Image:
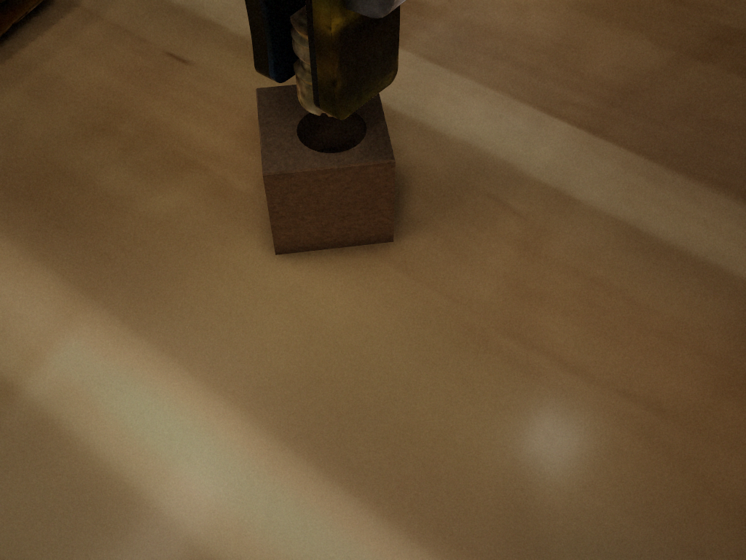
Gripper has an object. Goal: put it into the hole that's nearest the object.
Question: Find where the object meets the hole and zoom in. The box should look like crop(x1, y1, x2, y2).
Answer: crop(260, 50, 380, 170)
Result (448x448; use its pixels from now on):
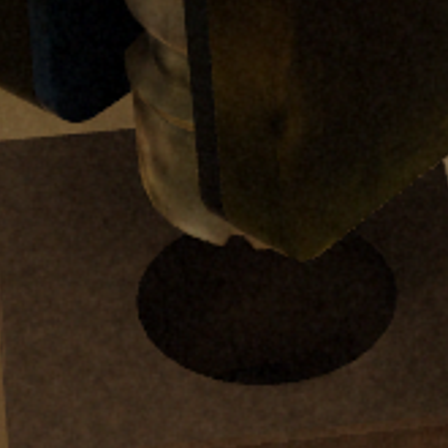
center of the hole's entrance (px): (267, 296)
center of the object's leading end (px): (265, 179)
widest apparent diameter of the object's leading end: 243 px
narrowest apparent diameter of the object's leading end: 159 px
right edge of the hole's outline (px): (397, 289)
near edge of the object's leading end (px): (270, 261)
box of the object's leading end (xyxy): [144, 101, 387, 262]
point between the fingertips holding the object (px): (247, 99)
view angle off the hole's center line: 50°
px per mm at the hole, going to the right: 15.5
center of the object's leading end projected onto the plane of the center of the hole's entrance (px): (271, 274)

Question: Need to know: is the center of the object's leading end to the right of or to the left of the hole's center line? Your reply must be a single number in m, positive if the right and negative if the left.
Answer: +0.0003

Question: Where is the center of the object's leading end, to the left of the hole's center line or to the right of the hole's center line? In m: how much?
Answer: right, 0.0003 m

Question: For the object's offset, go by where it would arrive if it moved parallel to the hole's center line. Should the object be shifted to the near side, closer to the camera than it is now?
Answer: Yes
